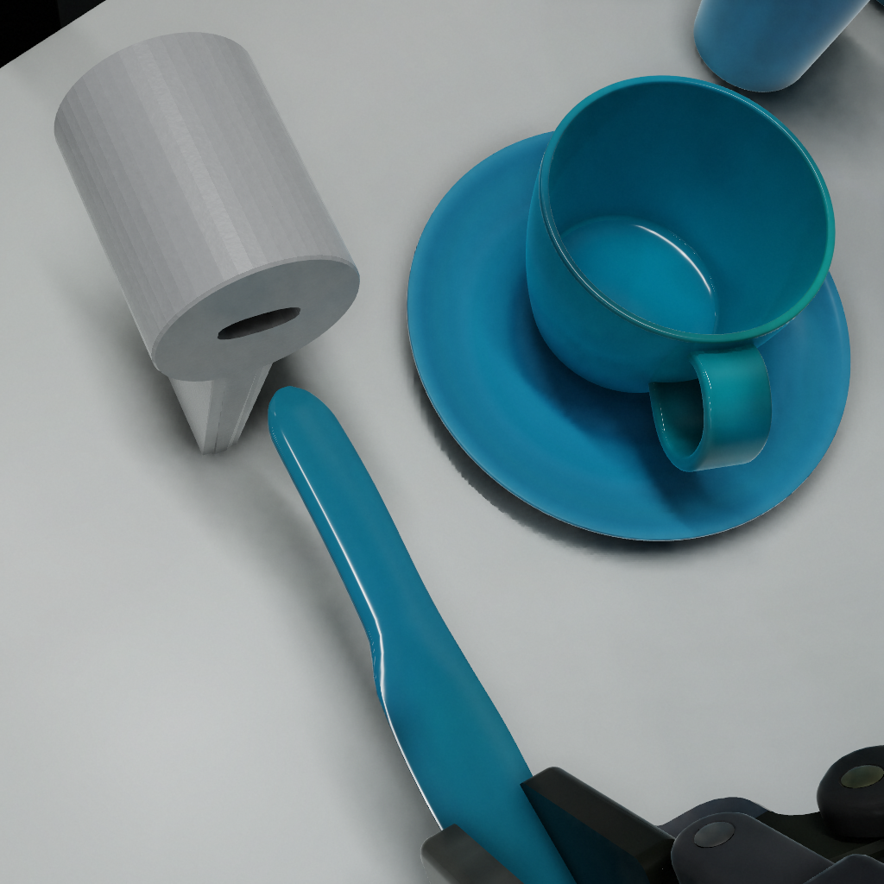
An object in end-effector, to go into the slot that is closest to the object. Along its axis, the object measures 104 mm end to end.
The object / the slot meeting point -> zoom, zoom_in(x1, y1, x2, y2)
zoom_in(120, 220, 580, 680)
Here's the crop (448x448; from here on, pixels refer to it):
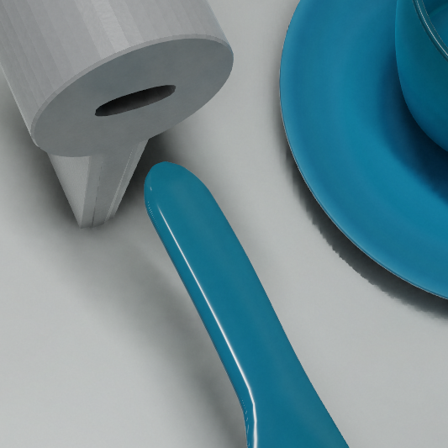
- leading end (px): (159, 165)
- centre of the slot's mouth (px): (135, 100)
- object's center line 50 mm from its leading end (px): (290, 419)
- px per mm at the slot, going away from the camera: 2.4
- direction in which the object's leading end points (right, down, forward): [-0.46, -0.82, 0.34]
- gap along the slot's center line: 10.5 mm
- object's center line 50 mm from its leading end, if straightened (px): (282, 428)
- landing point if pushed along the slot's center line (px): (135, 114)
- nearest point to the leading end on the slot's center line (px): (160, 152)

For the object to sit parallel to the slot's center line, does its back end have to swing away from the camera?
yes

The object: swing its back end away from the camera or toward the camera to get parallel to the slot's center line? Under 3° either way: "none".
away

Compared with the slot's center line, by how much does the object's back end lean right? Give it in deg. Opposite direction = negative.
2

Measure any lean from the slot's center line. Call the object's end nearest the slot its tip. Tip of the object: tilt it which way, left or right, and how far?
2° to the right

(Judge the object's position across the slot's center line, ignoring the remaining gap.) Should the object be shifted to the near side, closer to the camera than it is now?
Yes
